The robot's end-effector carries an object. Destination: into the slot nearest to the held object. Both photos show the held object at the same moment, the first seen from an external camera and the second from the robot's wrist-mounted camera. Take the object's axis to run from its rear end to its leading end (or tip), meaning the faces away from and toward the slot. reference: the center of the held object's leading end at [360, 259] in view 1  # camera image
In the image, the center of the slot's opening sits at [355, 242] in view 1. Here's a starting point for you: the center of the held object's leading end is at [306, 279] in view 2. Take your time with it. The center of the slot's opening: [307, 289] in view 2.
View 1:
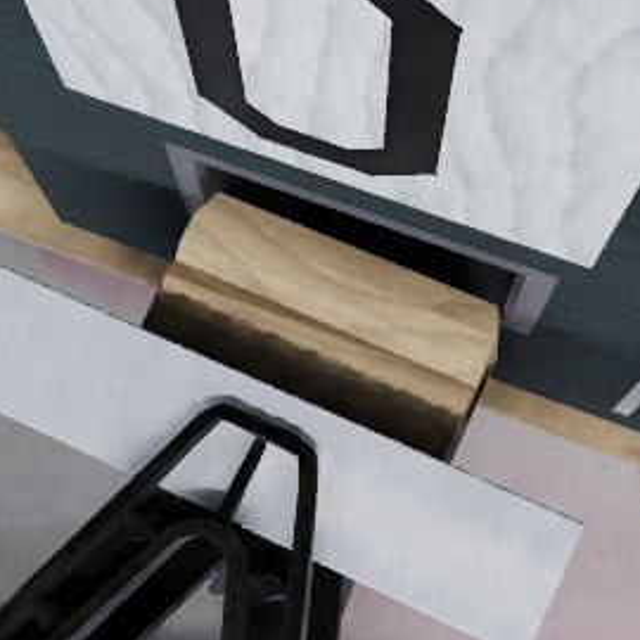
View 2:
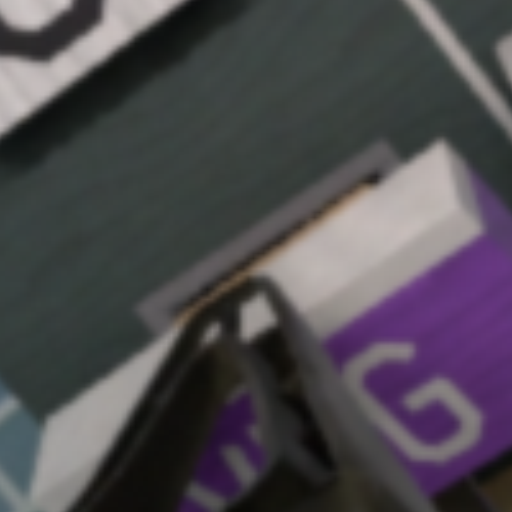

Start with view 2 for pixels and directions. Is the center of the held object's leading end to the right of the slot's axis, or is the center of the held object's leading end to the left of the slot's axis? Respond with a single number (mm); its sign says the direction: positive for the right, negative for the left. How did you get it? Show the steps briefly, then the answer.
Leading end at [306, 279], slot at [307, 289]
Gap along the axis ≈ 2.6 mm
Pushed straight in, it lands at [305, 271]
Its miss has a component of 1.4 px to the left
Scale that way ≈ 6.27 px/mm
Offset = 1.4 / 6.27 = 0.2 mm
So: -0.2
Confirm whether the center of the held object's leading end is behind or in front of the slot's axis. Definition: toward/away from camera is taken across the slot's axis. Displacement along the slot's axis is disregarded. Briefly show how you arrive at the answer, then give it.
View 2: leading end at [306, 279], slot at [307, 289]
View 1: leading end at [360, 259], slot at [355, 242]
Let g be the gap along the axis, d the offset away from view 2's camera, and s the offset to the right in view 2
s ≈ -0.2 mm
In view 2 it looks -1.6 mm out along the axis: 0.49 g + 0.87 d = -1.6
In view 1 it looks 1.7 mm out along the axis: 0.96 g + 0.24 d + 0.14 s = 1.7
Solving: g = 2.6 mm, d = -3.3 mm
So: in front
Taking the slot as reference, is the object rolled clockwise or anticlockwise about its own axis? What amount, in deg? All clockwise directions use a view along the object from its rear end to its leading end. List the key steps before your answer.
Across its leading end, its midline runs from [215, 342] to [401, 212]
Matched to the slot, that would run from [211, 338] to [406, 217]
So it's rolled about 3° anticlockwise
So: 3° anticlockwise
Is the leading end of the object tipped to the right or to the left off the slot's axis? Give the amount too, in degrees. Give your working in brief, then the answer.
Leading end at [306, 279]
10 mm back along its center line: [308, 319]
If it were straight, that would be at [306, 312]
The difference has a component of 1.1 px to the right
At about 6.67 px/mm, that's 1.1 / 6.67 = 0.2 mm
Its rear end leans asin(0.2 / 10) = 1° that way, so its leading end points to the left
So: 1° left
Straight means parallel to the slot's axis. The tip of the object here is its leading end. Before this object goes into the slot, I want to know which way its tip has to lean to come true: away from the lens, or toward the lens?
Away from the lens
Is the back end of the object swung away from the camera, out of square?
Yes
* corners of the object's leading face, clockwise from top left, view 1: [213, 187], [504, 306], [503, 328], [236, 218]
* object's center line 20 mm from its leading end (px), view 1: [295, 403]
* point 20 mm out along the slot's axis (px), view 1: [298, 384]
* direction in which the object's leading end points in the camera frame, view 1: [0.42, -0.91, 0.05]
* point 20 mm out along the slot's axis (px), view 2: [309, 358]
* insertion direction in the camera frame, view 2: [0.08, -0.26, 0.96]
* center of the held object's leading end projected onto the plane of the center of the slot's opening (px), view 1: [368, 240]
